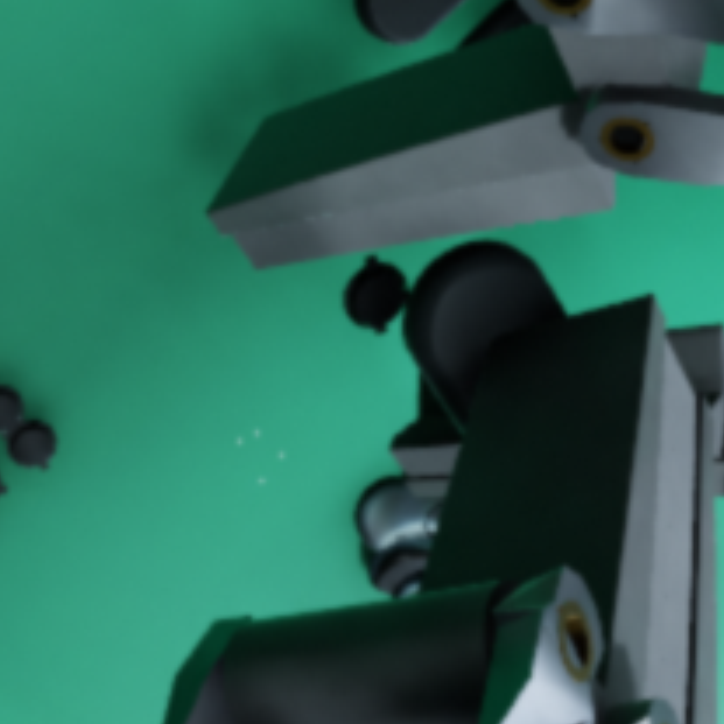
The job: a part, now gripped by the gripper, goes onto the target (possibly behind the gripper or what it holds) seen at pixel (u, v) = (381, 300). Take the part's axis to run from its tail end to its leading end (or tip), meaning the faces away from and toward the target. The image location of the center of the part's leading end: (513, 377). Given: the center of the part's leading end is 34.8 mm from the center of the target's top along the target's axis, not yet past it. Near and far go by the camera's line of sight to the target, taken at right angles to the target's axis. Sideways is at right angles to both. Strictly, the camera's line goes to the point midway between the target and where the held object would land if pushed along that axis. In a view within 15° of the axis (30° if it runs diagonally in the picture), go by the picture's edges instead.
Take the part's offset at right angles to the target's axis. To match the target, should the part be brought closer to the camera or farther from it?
Closer
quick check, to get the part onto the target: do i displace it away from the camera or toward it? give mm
toward the camera, 1.5 mm
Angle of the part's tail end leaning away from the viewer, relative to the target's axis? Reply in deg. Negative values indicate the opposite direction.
-5
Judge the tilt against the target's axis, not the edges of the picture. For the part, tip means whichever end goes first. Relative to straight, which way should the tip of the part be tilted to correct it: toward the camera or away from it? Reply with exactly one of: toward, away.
toward
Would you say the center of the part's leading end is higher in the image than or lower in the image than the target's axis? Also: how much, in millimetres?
higher, 4.3 mm
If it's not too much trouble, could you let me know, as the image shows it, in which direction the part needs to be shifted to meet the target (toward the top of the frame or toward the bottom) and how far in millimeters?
Toward the bottom of the frame, 4.3 mm
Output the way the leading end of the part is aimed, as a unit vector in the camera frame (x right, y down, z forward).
[-0.49, -0.38, 0.78]
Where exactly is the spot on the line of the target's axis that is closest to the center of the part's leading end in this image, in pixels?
(487, 396)
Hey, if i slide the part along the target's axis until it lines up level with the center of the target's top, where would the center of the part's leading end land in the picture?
(404, 285)
